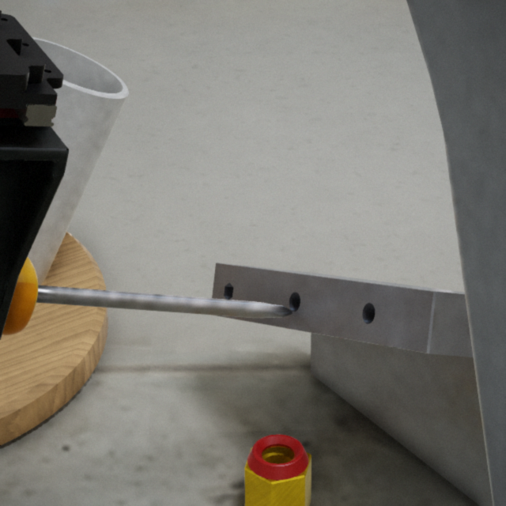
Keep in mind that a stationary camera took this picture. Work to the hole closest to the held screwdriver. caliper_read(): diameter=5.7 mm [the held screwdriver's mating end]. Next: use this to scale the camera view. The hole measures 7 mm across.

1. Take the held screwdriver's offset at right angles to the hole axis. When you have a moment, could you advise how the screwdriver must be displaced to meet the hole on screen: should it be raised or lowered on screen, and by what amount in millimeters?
Raised, 3.8 mm
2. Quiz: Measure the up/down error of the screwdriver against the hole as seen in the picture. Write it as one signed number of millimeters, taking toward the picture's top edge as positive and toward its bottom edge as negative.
-3.8 mm
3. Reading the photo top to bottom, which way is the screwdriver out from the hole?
Toward the bottom
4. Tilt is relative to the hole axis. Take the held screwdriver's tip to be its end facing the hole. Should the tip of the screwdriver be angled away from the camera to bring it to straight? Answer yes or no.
yes
